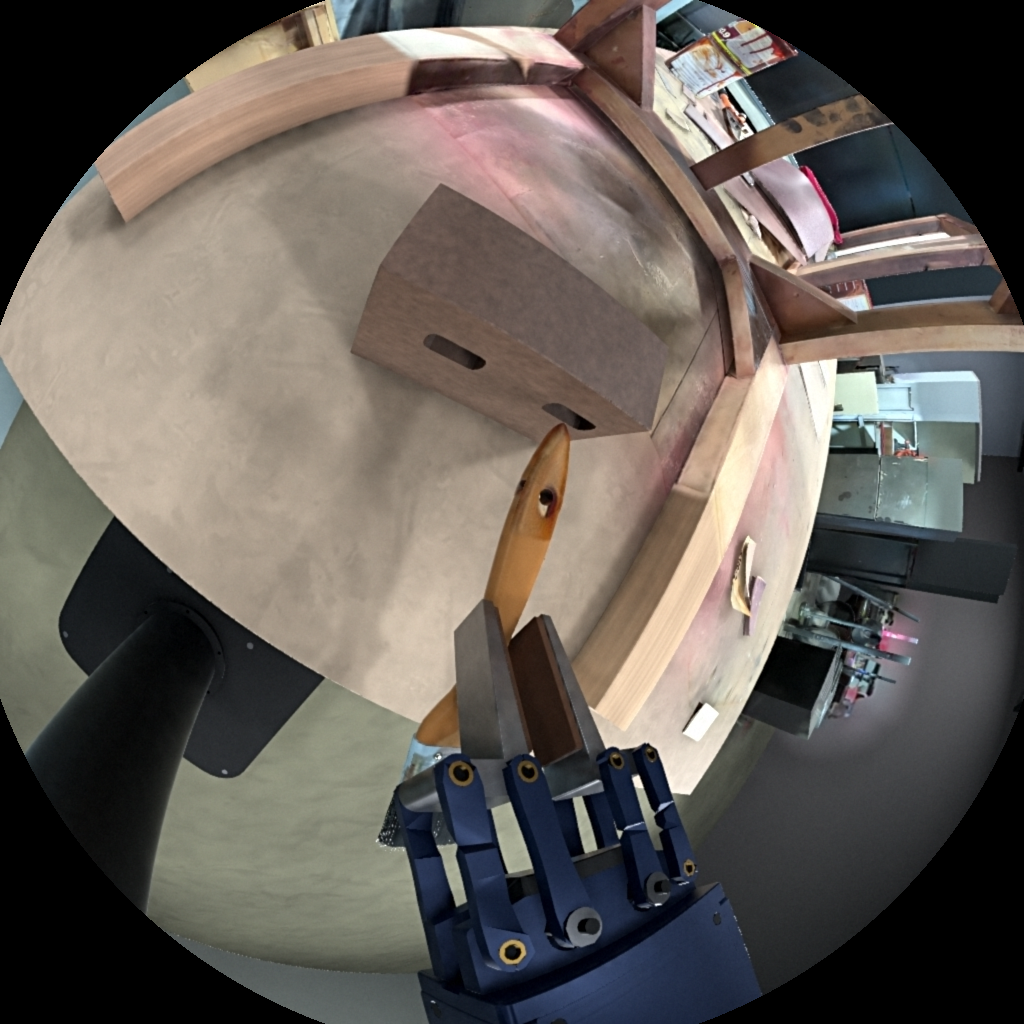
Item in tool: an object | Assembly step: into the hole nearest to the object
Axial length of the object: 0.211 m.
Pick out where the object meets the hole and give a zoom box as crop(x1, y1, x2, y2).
crop(430, 330, 680, 580)
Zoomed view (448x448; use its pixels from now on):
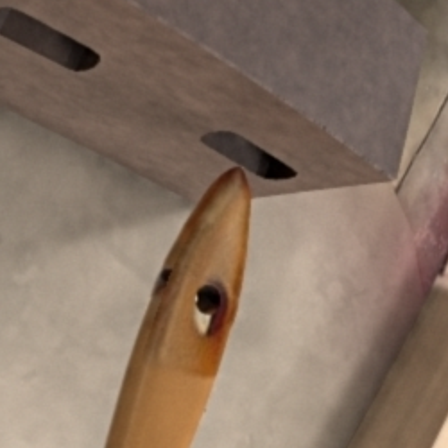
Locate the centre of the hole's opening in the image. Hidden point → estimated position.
(249, 156)
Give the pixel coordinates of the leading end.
(238, 168)
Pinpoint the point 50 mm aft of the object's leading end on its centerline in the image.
(170, 377)
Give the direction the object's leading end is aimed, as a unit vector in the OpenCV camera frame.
[0.32, -0.94, 0.10]
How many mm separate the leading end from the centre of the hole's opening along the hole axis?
6.4 mm
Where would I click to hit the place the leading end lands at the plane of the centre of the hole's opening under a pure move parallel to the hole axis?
(245, 143)
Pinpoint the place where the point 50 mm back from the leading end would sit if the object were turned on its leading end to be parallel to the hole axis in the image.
(169, 377)
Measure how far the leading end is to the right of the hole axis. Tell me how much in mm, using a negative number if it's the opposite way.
-1.7
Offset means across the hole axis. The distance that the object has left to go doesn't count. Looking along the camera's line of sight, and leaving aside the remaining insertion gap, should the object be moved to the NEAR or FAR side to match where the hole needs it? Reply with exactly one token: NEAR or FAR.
FAR
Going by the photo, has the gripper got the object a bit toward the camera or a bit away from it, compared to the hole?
A bit toward the camera, 6.9 mm.
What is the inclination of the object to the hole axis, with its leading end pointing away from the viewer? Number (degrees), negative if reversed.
0
